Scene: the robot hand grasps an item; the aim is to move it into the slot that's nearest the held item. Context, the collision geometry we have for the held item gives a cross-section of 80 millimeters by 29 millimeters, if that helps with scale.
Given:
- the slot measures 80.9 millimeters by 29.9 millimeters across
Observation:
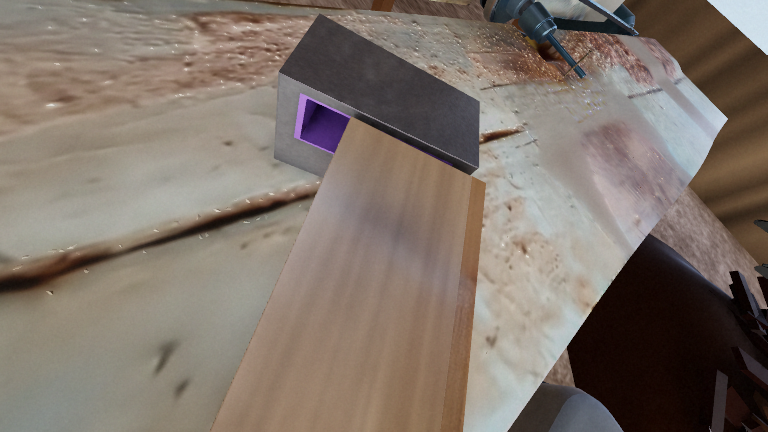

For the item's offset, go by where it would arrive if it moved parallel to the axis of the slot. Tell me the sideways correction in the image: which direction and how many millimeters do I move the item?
Left, 23.3 mm
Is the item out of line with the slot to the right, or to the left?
right
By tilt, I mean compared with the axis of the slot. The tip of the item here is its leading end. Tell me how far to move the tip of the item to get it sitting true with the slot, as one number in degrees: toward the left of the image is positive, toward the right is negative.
3°
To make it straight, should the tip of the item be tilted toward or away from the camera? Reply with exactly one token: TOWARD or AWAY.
AWAY
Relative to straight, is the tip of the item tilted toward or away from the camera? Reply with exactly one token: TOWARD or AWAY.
TOWARD
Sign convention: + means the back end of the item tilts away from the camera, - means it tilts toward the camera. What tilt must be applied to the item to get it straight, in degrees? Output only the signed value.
-4
